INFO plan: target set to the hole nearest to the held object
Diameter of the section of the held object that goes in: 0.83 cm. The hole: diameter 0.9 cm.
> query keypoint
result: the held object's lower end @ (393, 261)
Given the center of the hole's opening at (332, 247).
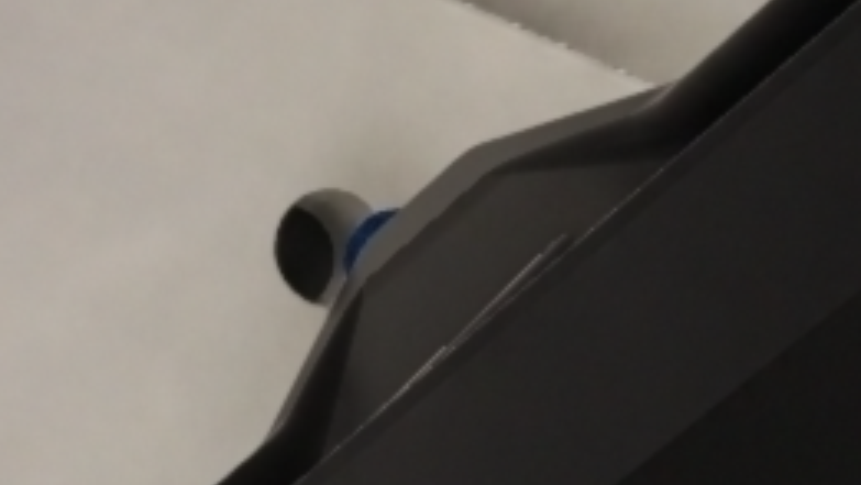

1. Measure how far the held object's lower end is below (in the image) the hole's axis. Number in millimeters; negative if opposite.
+2.0
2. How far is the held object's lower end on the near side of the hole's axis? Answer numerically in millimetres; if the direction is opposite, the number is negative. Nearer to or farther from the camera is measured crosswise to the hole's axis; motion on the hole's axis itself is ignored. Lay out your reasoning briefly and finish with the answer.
Leading end at (393, 261), hole at (332, 247)
Gap along the axis ≈ 5.1 mm
Pushed straight in, it lands at (372, 265)
Its miss has a component of 36.5 px to the far side
Scale that way ≈ 12.2 px/mm
Offset = 36.5 / 12.2 = 3.0 mm
So: -3.0
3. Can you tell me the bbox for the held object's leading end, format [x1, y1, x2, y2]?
[342, 208, 444, 315]
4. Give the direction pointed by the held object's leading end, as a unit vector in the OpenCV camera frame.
[-0.31, -0.01, 0.95]
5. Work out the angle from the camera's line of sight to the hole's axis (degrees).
18
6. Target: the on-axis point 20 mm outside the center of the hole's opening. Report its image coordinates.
(415, 229)
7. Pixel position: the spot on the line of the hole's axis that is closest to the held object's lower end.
(351, 243)
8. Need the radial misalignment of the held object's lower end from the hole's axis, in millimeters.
3.6
